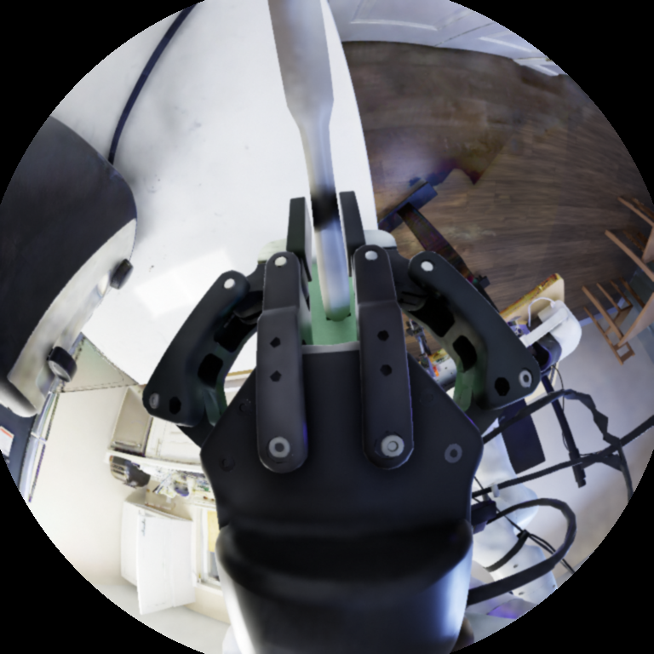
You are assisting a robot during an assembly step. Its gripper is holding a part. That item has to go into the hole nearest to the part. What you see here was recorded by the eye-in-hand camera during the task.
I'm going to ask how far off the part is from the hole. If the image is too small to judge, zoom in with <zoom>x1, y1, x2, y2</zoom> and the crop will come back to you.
<zoom>290, 260, 390, 360</zoom>
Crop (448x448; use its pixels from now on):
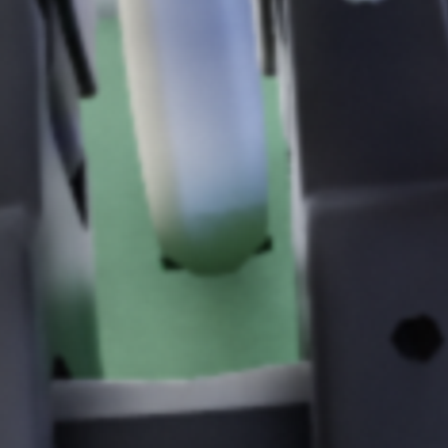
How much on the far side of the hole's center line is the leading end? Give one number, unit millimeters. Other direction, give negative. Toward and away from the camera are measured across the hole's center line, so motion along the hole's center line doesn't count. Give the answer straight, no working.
-5.4
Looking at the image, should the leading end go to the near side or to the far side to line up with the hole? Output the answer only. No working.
far side
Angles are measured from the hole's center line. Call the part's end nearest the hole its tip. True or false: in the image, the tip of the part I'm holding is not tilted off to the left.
False
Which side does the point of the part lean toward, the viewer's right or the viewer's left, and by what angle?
The viewer's left, 6°
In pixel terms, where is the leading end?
(216, 270)
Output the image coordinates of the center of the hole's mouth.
(216, 255)
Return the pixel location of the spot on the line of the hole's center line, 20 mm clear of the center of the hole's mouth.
(191, 162)
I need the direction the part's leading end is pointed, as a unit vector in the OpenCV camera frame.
[0.11, 0.66, 0.74]
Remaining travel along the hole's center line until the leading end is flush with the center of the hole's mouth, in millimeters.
2.3 mm
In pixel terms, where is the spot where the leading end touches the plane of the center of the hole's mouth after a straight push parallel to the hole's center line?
(218, 280)
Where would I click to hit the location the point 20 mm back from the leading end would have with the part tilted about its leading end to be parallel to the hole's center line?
(190, 175)
